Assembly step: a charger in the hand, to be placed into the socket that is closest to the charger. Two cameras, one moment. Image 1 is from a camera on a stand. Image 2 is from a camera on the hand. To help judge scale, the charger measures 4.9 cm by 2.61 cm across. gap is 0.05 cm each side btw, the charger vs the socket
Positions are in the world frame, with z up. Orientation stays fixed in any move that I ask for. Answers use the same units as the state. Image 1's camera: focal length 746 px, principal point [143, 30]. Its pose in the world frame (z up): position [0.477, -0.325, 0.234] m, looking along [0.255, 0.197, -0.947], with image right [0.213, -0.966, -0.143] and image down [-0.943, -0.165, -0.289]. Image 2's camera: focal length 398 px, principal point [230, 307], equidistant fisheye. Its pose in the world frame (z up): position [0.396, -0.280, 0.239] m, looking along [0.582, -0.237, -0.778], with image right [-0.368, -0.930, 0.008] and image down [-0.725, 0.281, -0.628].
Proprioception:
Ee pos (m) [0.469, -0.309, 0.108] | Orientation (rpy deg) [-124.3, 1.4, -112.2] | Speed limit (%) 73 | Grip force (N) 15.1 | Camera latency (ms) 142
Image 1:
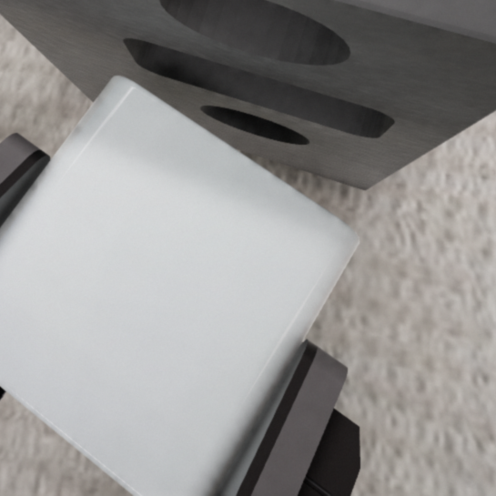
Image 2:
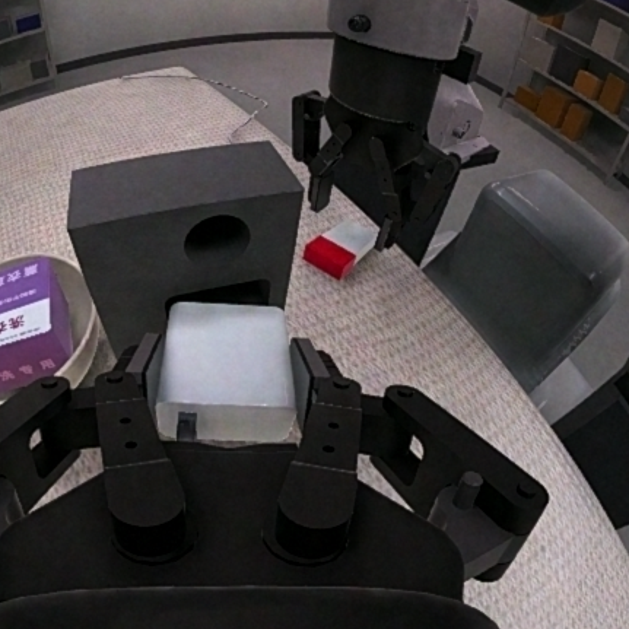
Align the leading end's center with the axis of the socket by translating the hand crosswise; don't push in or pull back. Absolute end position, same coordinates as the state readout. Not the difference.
[0.469, -0.309, 0.103]
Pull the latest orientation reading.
[-124.3, 1.4, -112.2]
